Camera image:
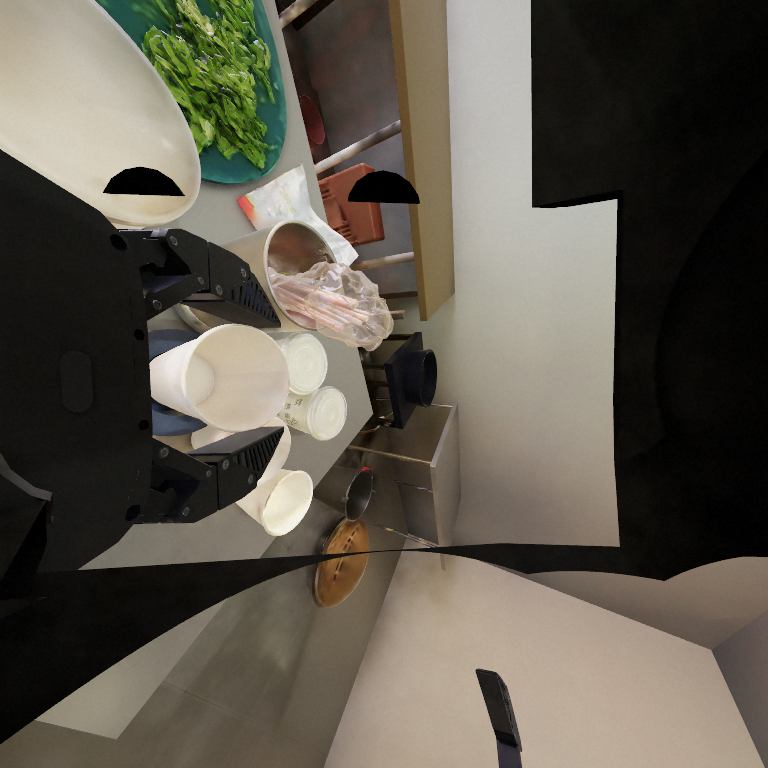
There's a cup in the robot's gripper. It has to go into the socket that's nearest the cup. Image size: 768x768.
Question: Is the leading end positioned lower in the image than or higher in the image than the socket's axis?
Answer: Higher
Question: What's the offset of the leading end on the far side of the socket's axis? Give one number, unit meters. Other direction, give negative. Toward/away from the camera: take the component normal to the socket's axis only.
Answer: -0.0050
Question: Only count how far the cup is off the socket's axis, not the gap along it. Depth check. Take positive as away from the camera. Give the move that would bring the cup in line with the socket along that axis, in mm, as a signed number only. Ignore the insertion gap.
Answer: +5.0
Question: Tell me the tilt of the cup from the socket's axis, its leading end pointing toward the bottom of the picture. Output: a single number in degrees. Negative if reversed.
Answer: +4
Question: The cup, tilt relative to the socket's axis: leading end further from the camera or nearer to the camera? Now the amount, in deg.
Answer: Further, 1 degree
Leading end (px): [181, 379]
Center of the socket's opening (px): [182, 383]
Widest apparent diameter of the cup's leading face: 69 px
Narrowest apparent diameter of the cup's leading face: 56 px
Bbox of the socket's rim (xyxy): [137, 350, 217, 415]
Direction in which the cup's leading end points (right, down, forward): [-0.89, 0.00, 0.46]
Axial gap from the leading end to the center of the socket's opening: 0.0082 m
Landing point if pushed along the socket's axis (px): [176, 378]
